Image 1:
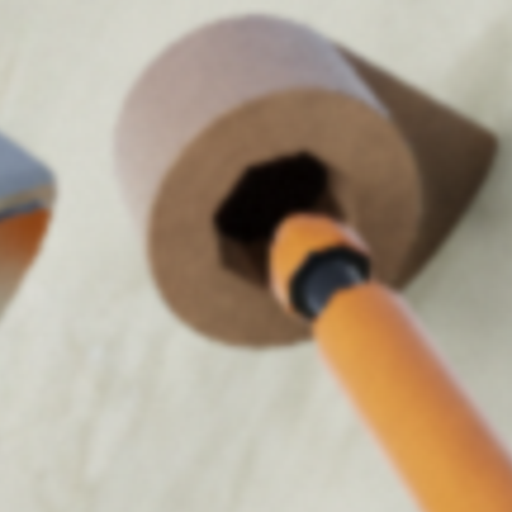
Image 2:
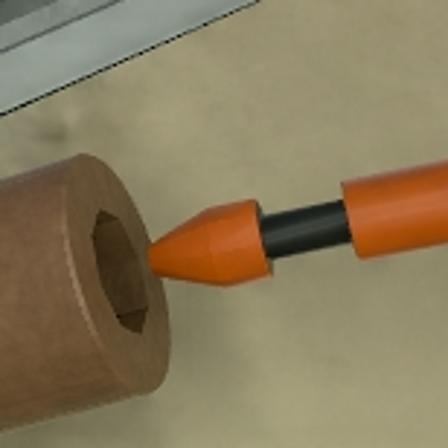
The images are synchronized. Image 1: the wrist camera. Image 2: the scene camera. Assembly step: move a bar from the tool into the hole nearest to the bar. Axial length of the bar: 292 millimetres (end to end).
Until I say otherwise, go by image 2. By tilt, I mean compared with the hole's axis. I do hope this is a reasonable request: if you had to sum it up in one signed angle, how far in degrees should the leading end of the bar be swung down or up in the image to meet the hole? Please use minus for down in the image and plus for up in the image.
-5°
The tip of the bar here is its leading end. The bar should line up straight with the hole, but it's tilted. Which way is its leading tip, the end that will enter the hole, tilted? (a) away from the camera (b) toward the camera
b
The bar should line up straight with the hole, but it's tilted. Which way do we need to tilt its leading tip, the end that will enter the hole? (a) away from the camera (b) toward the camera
a
